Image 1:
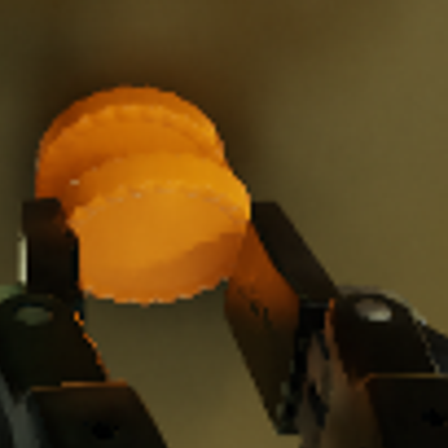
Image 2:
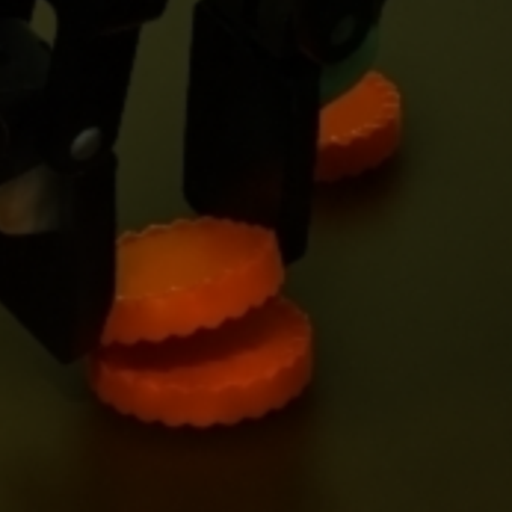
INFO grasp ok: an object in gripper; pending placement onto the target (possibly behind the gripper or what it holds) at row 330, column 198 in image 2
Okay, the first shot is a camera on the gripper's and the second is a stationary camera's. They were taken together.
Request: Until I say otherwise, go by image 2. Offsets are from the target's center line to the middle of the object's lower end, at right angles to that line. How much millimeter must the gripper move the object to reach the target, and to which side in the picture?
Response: 3.2 mm to the right
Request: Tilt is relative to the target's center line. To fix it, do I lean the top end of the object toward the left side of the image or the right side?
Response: Right side
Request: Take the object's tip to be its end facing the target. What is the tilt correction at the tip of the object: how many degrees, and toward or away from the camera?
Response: 9° away from the camera
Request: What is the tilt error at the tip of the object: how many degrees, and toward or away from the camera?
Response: 9° toward the camera
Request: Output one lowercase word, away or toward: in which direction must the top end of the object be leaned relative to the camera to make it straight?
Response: toward
